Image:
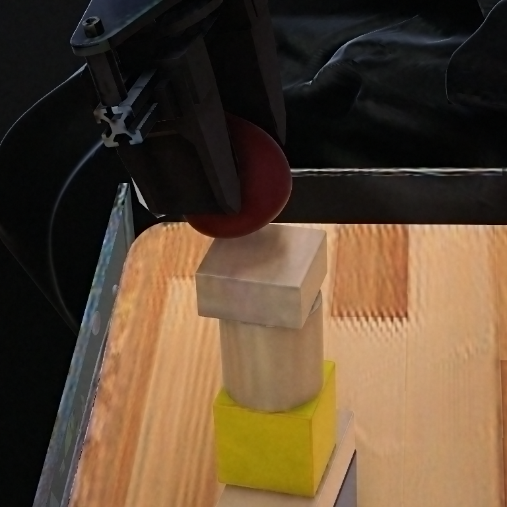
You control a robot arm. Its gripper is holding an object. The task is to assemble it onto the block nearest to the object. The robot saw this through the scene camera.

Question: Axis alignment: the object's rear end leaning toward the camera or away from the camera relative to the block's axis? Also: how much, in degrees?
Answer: Away, 8°

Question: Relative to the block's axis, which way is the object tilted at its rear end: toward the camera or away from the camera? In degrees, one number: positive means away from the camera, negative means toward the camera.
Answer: 8

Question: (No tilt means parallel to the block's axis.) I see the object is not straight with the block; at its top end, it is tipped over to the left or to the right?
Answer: It is tipped to the left.

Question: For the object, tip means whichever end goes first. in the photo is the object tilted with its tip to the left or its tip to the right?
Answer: right

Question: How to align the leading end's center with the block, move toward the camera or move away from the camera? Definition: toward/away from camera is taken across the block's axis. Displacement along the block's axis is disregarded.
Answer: Toward
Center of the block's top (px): (261, 250)
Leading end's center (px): (249, 218)
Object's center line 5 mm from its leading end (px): (242, 202)
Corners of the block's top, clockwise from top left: (225, 216), (327, 228), (300, 286), (193, 273)
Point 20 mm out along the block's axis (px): (259, 188)
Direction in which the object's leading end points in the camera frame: [0.41, 0.82, 0.40]
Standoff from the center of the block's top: 10 mm
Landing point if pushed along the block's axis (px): (251, 247)
